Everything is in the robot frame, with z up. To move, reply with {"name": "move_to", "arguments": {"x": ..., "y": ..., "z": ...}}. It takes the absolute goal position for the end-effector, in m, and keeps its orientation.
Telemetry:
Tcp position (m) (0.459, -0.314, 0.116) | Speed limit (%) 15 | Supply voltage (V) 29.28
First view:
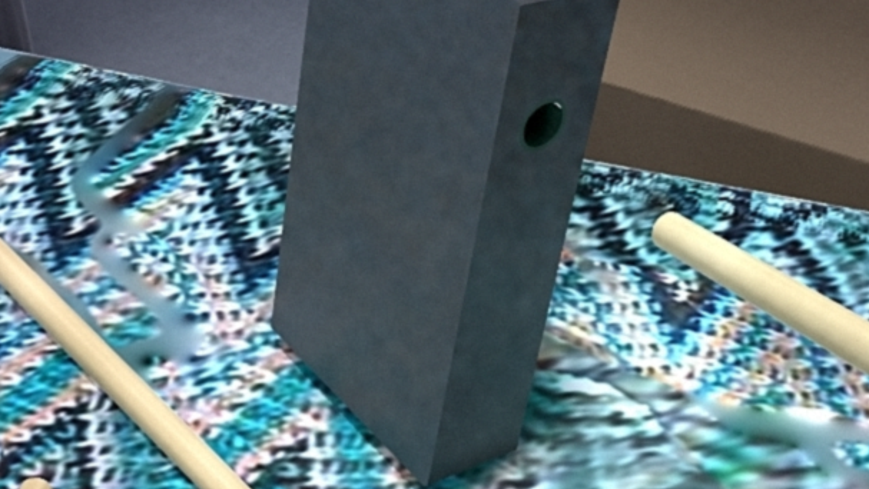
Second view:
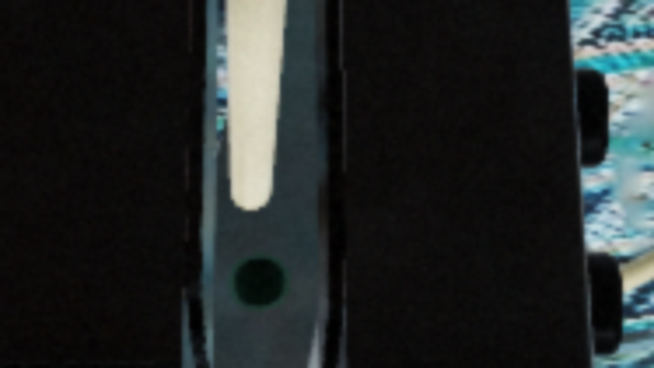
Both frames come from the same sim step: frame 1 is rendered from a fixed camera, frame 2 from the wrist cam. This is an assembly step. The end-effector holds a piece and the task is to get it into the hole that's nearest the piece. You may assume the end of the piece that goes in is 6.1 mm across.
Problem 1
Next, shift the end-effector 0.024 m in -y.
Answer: {"name": "move_to", "arguments": {"x": 0.459, "y": -0.338, "z": 0.116}}
